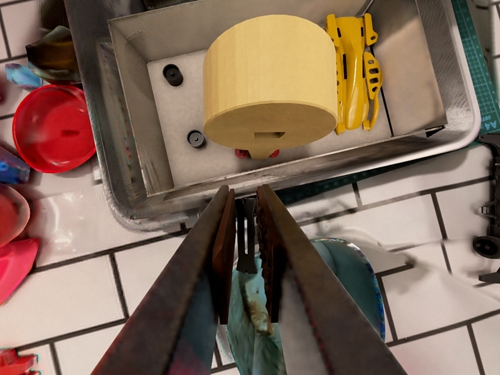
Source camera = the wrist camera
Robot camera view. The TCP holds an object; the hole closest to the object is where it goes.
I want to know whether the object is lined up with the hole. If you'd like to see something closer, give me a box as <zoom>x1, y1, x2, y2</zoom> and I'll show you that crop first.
<zoom>150, 80, 370, 300</zoom>
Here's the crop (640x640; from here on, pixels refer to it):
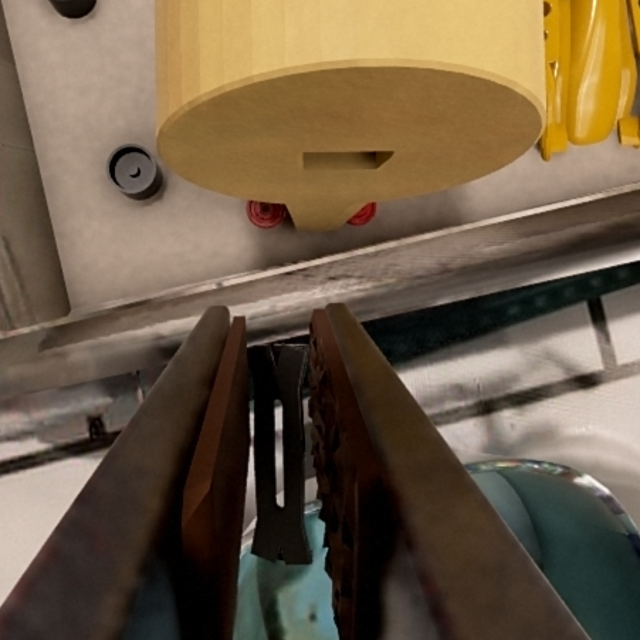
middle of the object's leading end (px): [279, 343]
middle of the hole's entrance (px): [343, 161]
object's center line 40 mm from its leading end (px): [283, 559]
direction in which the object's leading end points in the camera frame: [-0.02, -1.00, 0.00]

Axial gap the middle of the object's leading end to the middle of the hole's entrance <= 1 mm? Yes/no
no
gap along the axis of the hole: 34.6 mm
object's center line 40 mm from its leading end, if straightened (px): [284, 561]
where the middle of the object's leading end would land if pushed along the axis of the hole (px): [276, 158]

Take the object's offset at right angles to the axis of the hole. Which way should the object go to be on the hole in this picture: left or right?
right

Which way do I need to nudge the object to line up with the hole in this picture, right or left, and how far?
Right, 12.6 mm

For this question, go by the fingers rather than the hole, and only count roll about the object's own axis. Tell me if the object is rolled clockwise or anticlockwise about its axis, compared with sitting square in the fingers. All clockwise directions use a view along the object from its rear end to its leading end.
anticlockwise

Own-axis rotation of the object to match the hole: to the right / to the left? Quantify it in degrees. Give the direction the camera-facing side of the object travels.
right, 21 deg

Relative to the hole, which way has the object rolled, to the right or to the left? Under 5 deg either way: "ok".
left

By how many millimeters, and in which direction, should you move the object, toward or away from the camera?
3.1 mm away from the camera

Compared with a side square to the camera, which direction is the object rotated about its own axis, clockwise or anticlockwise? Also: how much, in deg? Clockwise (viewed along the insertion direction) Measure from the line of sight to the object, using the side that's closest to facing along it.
anticlockwise, 22 deg
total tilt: 1 deg
